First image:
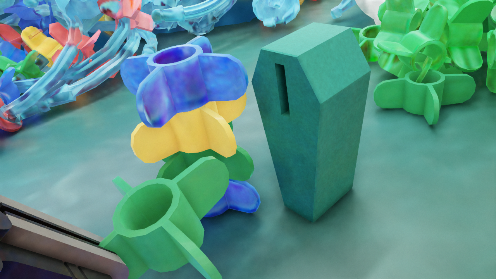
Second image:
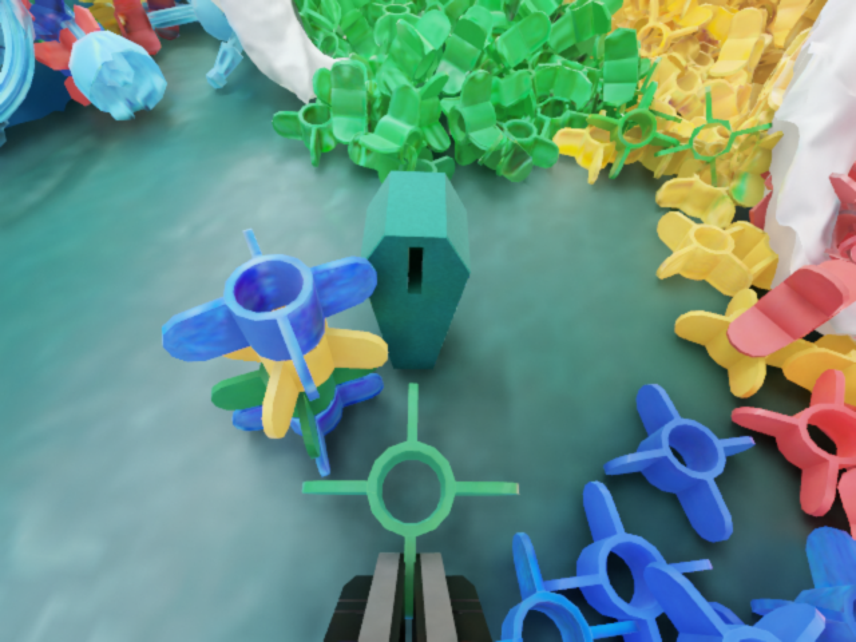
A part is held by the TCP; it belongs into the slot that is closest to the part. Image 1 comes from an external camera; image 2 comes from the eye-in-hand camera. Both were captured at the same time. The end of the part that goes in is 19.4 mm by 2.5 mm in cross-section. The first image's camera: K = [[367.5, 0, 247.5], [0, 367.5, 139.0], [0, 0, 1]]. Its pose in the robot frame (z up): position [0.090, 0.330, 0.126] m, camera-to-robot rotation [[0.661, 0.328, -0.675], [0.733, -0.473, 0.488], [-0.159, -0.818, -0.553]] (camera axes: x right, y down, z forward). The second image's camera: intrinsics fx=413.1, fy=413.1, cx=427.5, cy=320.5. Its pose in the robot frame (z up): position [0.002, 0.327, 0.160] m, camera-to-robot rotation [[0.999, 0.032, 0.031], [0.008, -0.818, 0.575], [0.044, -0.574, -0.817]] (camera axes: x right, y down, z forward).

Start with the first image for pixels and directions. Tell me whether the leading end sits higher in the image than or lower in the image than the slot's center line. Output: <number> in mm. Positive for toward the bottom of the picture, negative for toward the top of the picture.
11.5

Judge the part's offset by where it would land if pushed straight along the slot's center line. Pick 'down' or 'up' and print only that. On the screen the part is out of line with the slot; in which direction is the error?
down

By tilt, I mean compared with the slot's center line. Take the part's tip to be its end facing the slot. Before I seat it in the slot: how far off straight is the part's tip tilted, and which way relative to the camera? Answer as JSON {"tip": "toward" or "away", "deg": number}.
{"tip": "toward", "deg": 6}

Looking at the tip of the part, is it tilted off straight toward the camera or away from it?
Toward

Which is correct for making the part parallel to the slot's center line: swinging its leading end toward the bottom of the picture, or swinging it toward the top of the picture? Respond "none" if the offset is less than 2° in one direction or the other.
down

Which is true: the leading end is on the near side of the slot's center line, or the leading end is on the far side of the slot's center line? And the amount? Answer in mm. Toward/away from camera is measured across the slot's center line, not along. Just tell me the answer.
8.2 mm to the far side

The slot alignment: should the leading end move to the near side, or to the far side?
near side

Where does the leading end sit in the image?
(224, 166)

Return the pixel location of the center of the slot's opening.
(282, 91)

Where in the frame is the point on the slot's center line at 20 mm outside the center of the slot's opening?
(242, 115)

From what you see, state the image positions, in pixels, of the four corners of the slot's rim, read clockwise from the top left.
(274, 63), (284, 65), (290, 118), (281, 114)

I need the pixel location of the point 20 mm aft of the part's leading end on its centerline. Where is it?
(180, 206)

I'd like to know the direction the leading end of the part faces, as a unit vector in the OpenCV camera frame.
[0.69, -0.61, 0.39]

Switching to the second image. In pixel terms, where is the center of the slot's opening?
(414, 271)

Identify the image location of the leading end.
(413, 385)

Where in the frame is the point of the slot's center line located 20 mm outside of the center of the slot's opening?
(413, 324)

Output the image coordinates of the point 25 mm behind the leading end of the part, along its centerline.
(411, 475)

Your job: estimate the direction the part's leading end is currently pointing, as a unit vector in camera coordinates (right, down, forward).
[0.00, -0.91, 0.42]

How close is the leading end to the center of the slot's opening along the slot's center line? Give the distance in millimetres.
32.0 mm

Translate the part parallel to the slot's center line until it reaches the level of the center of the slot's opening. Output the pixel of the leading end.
(416, 299)

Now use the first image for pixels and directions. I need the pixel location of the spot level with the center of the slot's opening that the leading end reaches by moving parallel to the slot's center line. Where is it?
(287, 124)

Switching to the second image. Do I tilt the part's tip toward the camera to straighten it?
No.
